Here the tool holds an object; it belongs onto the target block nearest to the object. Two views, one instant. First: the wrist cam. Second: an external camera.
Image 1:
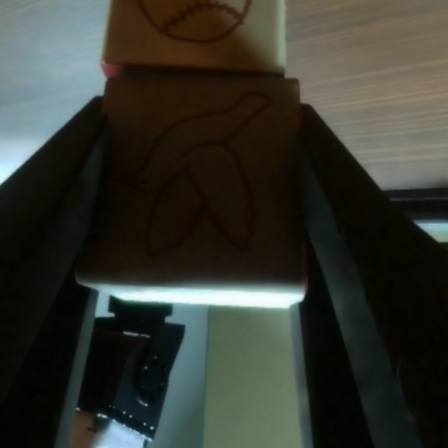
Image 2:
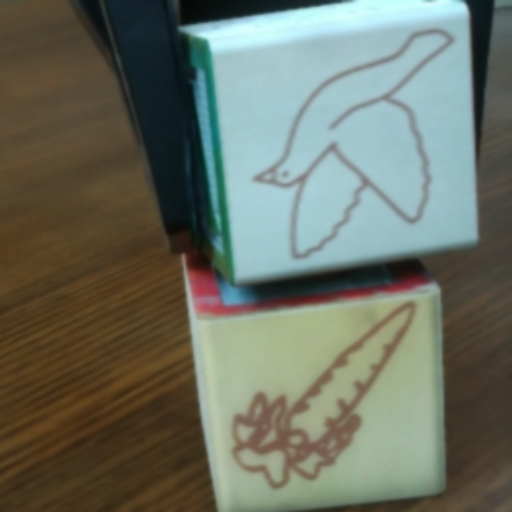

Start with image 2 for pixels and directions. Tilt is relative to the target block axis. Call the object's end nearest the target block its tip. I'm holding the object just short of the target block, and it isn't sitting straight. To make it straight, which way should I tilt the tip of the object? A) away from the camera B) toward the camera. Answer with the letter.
A
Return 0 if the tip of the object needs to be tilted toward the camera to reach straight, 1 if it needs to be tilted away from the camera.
1
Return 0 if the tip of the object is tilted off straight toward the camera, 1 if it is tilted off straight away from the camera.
0
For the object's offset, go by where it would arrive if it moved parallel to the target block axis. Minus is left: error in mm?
3.2 mm
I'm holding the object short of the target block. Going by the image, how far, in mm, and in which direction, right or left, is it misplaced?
3.2 mm, right
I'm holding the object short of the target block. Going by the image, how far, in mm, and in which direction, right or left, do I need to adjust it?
3.2 mm, left
